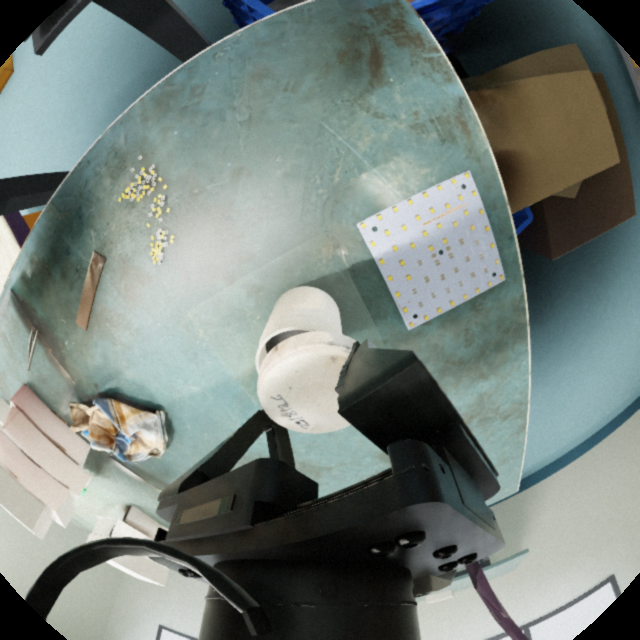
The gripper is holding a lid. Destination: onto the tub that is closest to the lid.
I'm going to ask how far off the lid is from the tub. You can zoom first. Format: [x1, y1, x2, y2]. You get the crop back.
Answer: [210, 280, 410, 480]
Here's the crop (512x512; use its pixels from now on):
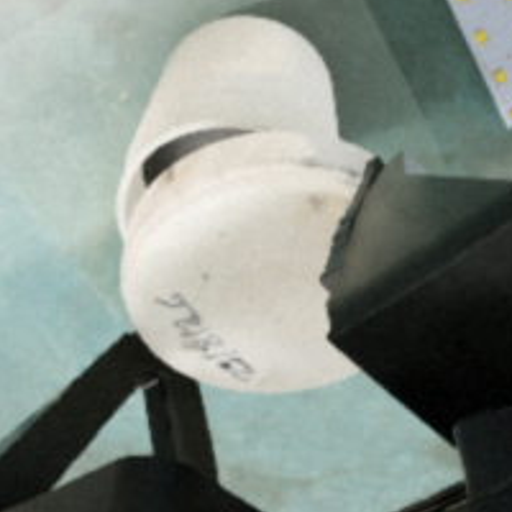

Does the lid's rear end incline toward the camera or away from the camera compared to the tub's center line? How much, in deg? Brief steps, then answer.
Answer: If it were straight, the lid would be seen about 38° from end-on
It's seen about 43° from end-on
Its rear end leans 43 - 38 = 5° away from the camera, so its leading end points toward the camera
Final answer: away, 5°

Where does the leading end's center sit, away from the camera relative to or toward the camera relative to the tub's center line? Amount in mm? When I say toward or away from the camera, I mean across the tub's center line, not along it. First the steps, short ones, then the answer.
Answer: Leading end at (274, 252), tub at (228, 221)
Gap along the axis ≈ 15.2 mm
Pushed straight on, it lands at (276, 211)
Its miss has a component of 14.3 px toward the camera
Scale that way ≈ 3.54 px/mm
Offset = 14.3 / 3.54 = 4.0 mm
Final answer: toward, 4.0 mm

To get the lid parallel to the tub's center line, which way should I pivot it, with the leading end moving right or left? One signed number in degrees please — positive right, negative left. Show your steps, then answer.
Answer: Leading end at (274, 252)
10 mm back along its center line: (278, 285)
If it were straight, that would be at (273, 282)
The difference has a component of 5.3 px right
At about 4.98 px/mm, that's 5.3 / 4.98 = 1.1 mm
Its rear end leans asin(1.1 / 10) = 6° that way, so its leading end points left
Final answer: 6

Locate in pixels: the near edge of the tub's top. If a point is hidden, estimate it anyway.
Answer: (235, 119)

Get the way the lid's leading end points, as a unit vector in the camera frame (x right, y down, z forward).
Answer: [-0.08, -0.51, 0.85]

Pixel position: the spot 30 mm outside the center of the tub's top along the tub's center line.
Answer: (216, 308)
